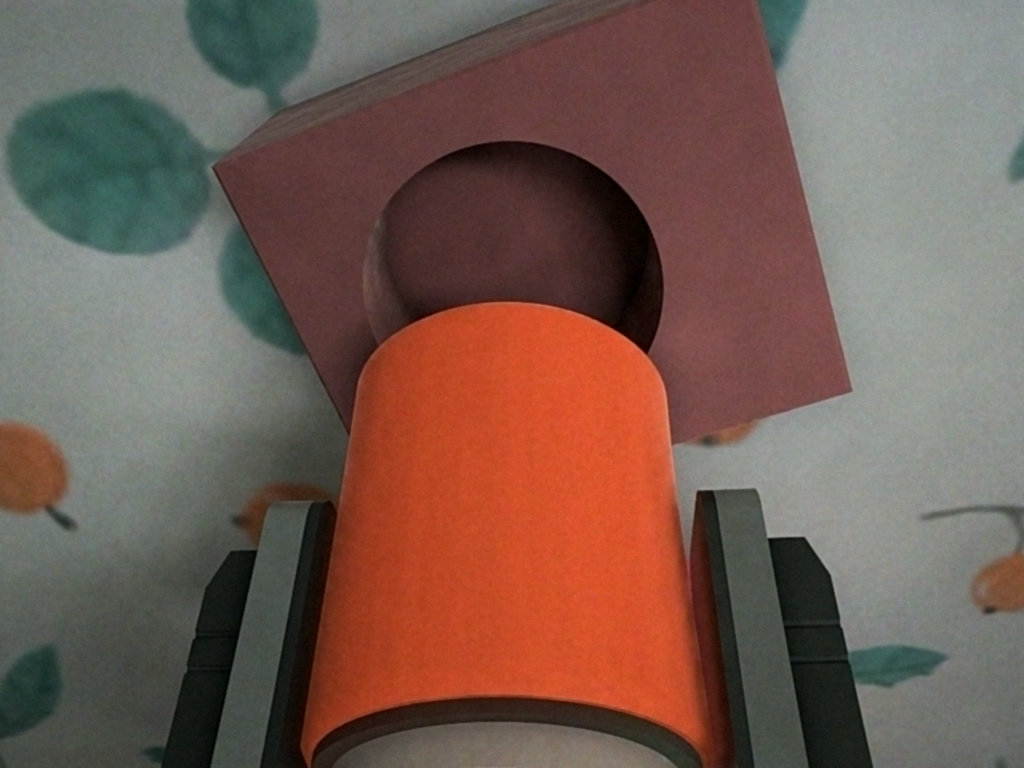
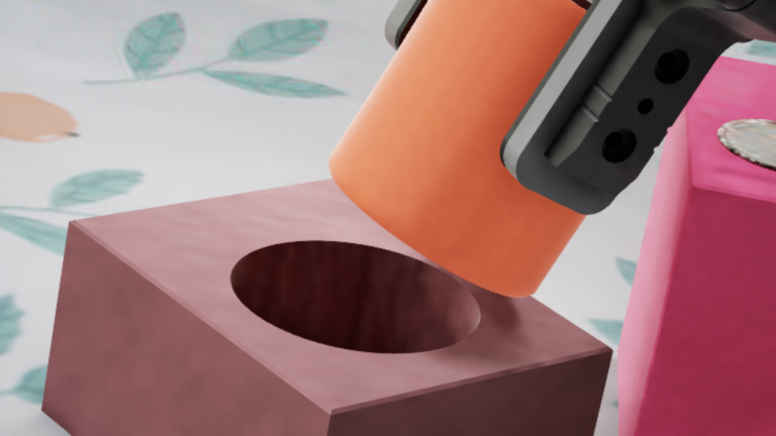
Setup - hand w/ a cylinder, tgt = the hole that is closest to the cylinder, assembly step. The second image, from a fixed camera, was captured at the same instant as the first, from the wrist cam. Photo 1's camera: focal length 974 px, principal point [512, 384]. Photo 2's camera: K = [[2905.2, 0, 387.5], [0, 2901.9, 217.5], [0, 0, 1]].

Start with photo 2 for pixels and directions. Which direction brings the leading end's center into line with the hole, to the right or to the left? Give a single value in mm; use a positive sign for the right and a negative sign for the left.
-10.6

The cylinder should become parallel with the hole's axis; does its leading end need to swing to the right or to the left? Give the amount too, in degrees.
Right, 22°

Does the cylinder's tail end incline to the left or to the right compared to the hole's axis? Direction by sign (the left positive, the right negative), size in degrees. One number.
-22

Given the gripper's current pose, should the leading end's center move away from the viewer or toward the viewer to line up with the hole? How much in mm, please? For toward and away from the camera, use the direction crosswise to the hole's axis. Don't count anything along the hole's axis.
Toward, 5.0 mm

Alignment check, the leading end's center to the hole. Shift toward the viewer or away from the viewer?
Toward

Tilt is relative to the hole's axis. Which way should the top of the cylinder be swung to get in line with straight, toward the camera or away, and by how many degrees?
Toward the camera, 11°
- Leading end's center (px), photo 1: [512, 405]
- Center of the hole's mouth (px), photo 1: [513, 295]
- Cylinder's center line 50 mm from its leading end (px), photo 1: [503, 764]
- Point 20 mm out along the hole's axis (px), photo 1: [509, 351]
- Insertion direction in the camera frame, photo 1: [0.03, -0.45, 0.89]
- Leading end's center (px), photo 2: [428, 229]
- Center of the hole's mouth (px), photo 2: [355, 294]
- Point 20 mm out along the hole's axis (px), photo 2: [375, 194]
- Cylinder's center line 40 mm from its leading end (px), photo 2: [551, 45]
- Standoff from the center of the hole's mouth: 13.1 mm
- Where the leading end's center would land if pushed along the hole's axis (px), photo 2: [415, 294]
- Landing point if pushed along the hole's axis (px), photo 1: [514, 366]

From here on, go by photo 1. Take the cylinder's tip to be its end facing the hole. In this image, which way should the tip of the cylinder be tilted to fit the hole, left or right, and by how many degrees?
Right, 2 degrees

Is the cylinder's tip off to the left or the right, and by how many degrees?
The left, 2°
